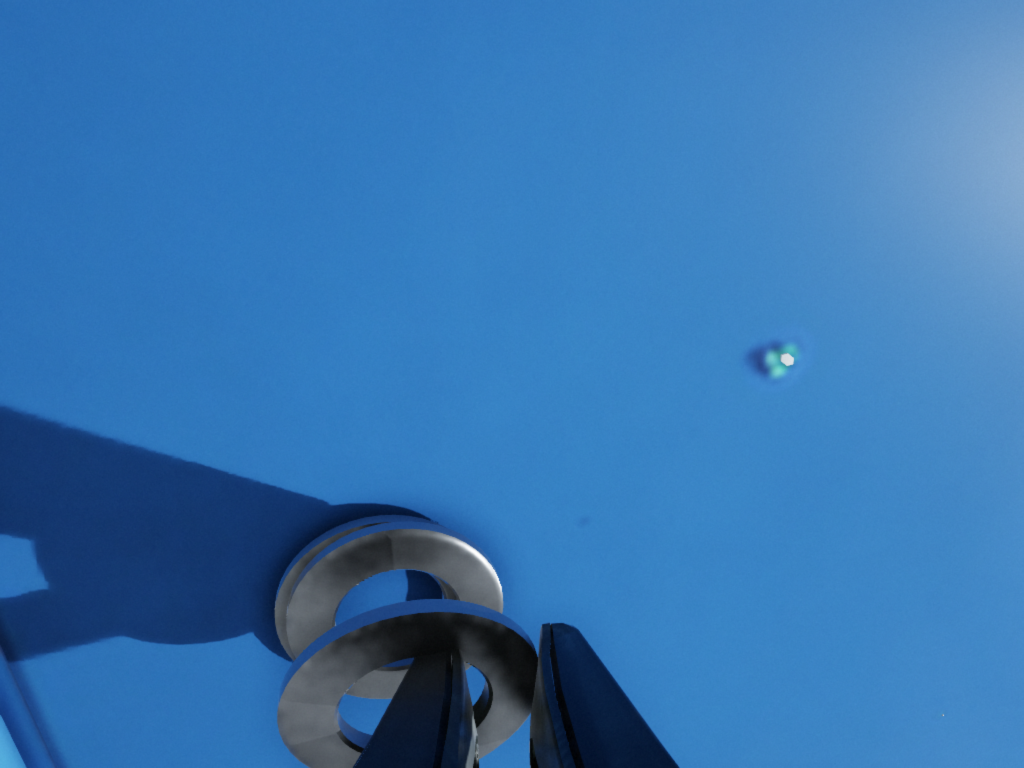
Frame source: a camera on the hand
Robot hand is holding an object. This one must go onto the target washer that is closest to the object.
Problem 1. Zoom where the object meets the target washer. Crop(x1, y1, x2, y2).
crop(140, 278, 630, 768)
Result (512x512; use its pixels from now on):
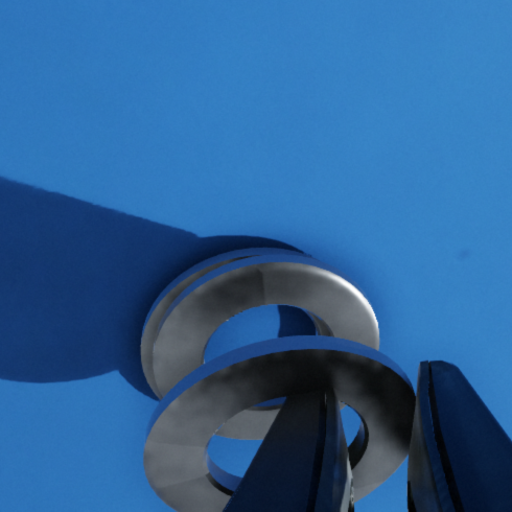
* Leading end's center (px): (284, 429)
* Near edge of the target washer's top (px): (256, 266)
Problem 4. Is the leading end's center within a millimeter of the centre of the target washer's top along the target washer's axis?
No
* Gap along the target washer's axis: 18 mm
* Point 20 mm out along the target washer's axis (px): (286, 480)
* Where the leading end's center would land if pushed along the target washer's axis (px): (269, 323)
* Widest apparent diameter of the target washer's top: 229 px
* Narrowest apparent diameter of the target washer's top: 173 px
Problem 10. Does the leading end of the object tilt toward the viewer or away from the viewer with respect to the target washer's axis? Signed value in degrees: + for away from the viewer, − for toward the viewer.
-7
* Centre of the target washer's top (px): (269, 359)
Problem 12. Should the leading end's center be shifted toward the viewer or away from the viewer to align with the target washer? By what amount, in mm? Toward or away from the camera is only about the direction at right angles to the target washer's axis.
Away, 6 mm
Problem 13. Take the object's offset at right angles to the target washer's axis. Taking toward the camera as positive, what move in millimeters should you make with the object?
-6 mm
